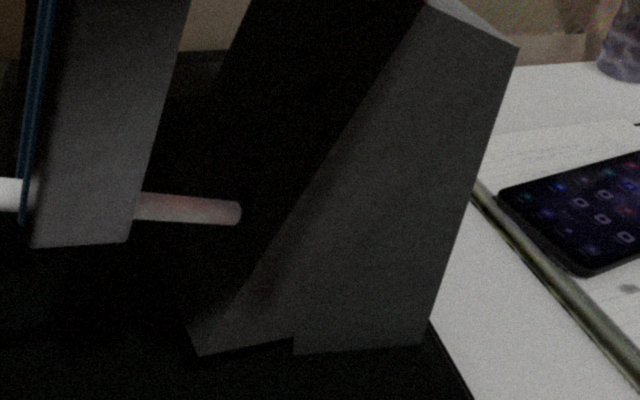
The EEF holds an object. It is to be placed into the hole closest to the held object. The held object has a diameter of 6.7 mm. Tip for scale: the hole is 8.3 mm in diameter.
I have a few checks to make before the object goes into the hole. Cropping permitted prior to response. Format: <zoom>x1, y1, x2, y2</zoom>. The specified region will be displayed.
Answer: <zoom>150, 150, 300, 300</zoom>
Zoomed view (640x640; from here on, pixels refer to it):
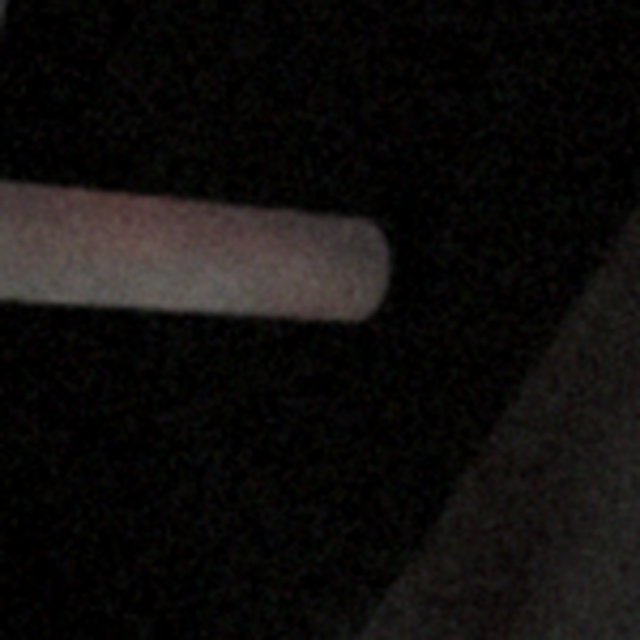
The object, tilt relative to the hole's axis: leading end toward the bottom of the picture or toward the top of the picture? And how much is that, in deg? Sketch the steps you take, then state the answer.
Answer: Leading end at (363, 270)
20 mm back along its center line: (91, 247)
If it were straight, that would be at (81, 270)
The difference has a component of 22.9 px toward the top of the picture
At about 16.8 px/mm, that's 22.9 / 16.8 = 1.4 mm
Its rear end leans asin(1.4 / 20) = 4° that way, so its leading end points toward the bottom of the picture
Final answer: down, 4 degrees
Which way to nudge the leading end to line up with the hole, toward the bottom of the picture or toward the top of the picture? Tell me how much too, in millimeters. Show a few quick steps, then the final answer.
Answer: Leading end at (363, 270), hole at (405, 246)
Gap along the axis ≈ 2.3 mm
Pushed straight in, it lands at (392, 270)
Its miss has a component of 24.3 px toward the bottom of the picture
Scale that way ≈ 15.06 px/mm
Offset = 24.3 / 15.06 = 1.6 mm
Final answer: up, 1.6 mm
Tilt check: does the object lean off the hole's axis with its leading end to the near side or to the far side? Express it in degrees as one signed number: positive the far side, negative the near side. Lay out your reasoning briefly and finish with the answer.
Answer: If it were straight, the object would be seen about 56° from end-on
It's seen about 53° from end-on
Its rear end leans 56 - 53 = 3° to the near side, so its leading end points to the far side
Final answer: 3
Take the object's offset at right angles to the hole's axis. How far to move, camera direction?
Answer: 1.5 mm toward the camera.
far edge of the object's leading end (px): (332, 269)
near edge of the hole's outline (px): (442, 246)
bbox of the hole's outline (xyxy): [369, 182, 442, 309]
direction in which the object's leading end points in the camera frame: [0.69, 0.09, 0.72]
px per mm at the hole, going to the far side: 8.7
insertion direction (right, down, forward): [0.73, 0.02, 0.68]
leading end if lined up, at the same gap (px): (376, 245)
